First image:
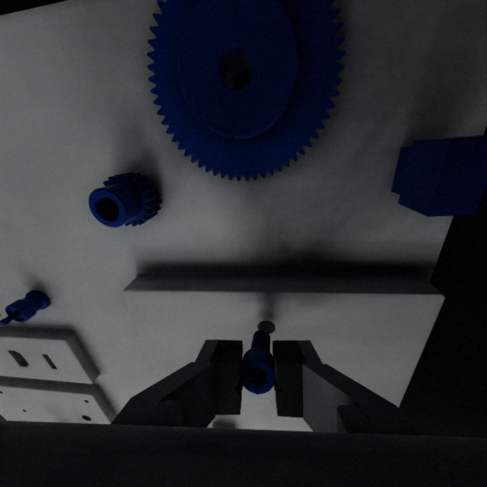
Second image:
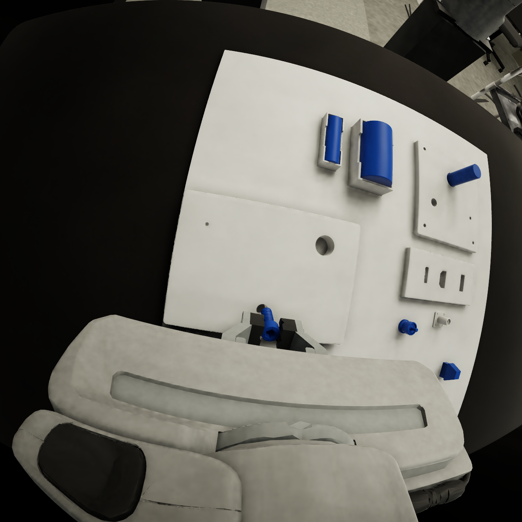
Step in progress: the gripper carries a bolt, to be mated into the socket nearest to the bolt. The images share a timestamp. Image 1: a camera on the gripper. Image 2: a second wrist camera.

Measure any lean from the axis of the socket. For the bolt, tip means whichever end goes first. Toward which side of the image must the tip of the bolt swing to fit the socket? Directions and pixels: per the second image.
Left
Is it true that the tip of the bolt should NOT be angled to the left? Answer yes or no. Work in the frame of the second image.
no
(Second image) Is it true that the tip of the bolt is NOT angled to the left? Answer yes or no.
yes
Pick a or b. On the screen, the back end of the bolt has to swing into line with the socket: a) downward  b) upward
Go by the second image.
b
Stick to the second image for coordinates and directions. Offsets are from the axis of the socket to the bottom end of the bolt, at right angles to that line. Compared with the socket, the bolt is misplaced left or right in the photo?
Right
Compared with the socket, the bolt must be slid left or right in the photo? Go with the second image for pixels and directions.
Left
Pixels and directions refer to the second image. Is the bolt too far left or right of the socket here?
right
